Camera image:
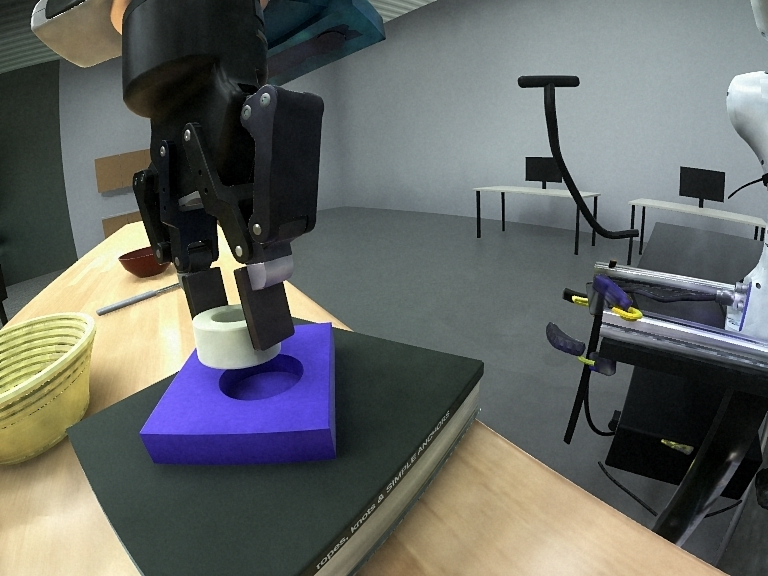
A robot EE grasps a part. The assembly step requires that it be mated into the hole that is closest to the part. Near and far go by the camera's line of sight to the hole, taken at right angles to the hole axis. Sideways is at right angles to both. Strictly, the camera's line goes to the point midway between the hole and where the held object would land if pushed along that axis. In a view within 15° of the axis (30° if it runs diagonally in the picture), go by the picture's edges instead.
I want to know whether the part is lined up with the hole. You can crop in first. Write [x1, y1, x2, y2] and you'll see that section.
[180, 270, 370, 460]
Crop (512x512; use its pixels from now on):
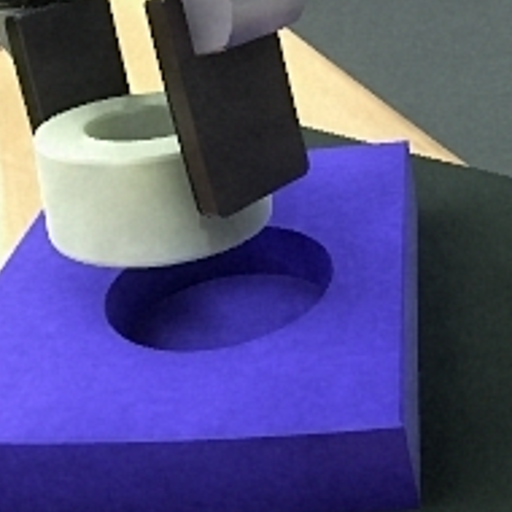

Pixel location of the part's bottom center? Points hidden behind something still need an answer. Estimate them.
(160, 221)

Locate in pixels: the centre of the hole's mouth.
(217, 282)

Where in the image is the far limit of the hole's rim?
(202, 231)

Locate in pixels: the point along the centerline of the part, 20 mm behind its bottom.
(147, 120)

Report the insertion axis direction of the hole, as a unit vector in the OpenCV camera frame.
[0.07, 0.94, 0.32]

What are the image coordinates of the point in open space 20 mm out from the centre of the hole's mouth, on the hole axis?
(195, 190)

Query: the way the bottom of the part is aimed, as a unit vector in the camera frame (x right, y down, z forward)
[0.02, 0.98, 0.22]

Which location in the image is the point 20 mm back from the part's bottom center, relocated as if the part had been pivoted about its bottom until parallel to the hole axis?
(138, 124)

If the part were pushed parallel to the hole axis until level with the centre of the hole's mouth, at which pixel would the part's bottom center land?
(176, 283)

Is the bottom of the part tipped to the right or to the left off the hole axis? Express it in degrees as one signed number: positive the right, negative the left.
-5.1

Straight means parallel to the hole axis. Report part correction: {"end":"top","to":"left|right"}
{"end":"top","to":"left"}

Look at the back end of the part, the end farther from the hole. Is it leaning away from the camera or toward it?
Away

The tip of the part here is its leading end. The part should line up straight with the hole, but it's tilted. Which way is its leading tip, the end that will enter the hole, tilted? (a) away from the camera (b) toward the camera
b
